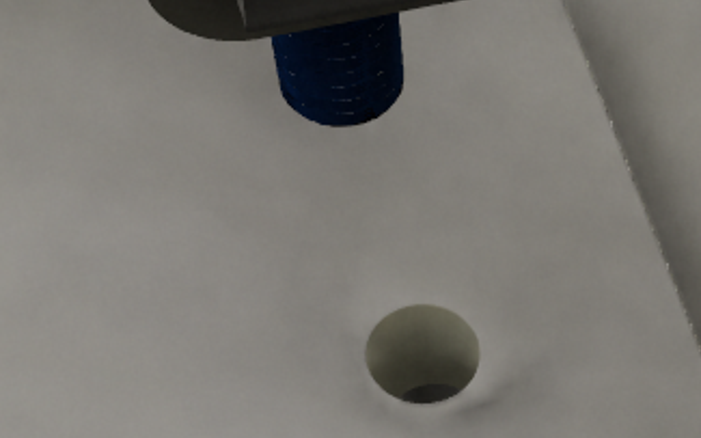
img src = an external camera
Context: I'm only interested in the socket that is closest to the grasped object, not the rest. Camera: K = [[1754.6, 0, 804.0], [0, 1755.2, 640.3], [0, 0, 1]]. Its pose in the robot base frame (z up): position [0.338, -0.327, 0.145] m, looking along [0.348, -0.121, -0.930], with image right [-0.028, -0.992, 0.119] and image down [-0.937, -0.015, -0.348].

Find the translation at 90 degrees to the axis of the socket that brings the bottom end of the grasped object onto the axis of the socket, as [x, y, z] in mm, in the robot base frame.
[-1.9, -2.6, 0.0]

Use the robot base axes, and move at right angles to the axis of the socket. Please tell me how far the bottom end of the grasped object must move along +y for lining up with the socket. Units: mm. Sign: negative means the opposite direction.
-2.6

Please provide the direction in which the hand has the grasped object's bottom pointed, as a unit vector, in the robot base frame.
[-0.02, 0.03, -1.00]

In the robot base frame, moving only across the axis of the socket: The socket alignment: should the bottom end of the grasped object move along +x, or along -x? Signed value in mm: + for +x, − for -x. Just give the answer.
-1.9

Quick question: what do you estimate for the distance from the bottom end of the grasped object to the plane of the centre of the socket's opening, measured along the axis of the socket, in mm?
32.0

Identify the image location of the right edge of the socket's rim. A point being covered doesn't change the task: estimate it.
[478, 344]

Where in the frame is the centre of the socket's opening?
[423, 352]

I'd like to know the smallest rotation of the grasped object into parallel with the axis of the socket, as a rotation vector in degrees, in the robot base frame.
[-2, -1, 0]

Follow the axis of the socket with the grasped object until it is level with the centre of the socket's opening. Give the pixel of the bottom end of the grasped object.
[391, 331]

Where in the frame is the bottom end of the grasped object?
[342, 78]

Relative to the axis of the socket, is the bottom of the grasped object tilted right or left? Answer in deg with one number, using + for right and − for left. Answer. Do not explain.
-2

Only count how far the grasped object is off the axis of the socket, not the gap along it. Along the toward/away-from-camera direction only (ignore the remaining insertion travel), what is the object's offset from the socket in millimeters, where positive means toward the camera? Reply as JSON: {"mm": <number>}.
{"mm": -2.4}

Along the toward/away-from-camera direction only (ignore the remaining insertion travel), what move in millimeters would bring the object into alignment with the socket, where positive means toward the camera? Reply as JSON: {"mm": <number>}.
{"mm": 2.4}

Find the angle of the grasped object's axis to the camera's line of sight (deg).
39

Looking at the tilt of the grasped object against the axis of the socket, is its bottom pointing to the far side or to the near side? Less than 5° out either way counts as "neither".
neither

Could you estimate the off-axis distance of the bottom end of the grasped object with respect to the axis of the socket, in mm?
3.2
